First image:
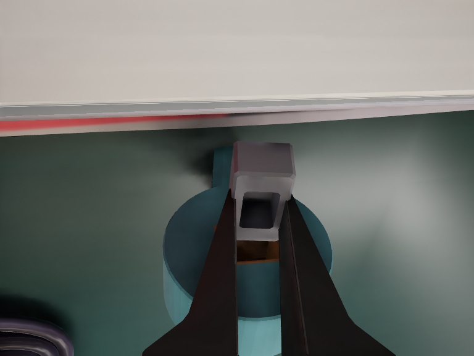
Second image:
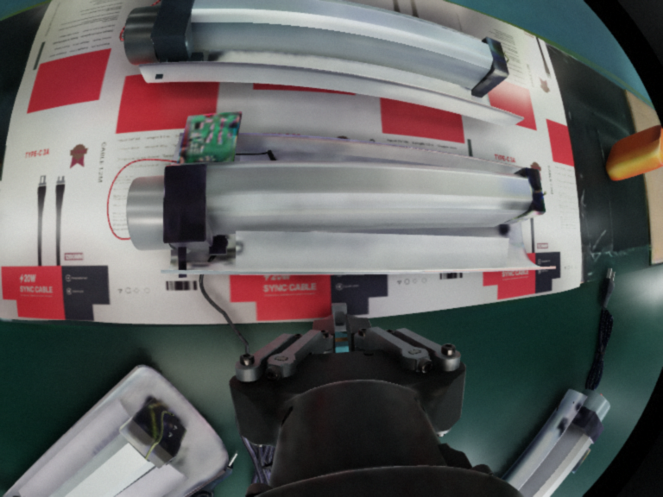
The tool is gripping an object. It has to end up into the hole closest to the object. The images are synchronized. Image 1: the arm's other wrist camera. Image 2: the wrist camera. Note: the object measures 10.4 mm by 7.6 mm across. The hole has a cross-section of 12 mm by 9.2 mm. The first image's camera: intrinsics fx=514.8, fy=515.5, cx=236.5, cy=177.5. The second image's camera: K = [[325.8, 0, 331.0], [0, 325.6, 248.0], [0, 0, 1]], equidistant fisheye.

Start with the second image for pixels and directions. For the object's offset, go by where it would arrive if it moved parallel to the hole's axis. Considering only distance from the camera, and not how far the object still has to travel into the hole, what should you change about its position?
Move it farther from the camera

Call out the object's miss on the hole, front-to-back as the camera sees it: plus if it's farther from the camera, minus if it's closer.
-1.9 mm

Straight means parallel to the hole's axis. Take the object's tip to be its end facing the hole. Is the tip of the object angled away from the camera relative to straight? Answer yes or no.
yes

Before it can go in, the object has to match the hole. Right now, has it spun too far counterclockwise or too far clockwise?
clockwise
